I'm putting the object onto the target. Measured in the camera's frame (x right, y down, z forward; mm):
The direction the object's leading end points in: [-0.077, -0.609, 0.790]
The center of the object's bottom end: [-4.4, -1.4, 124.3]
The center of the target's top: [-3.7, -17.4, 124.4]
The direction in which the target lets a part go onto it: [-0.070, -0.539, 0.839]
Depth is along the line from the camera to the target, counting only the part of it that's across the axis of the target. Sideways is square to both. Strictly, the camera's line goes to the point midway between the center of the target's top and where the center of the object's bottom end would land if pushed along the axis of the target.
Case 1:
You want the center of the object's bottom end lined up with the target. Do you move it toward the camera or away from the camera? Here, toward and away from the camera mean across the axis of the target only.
toward
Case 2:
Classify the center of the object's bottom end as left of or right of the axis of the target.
left
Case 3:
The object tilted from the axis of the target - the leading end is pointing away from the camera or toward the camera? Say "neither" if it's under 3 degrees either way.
toward
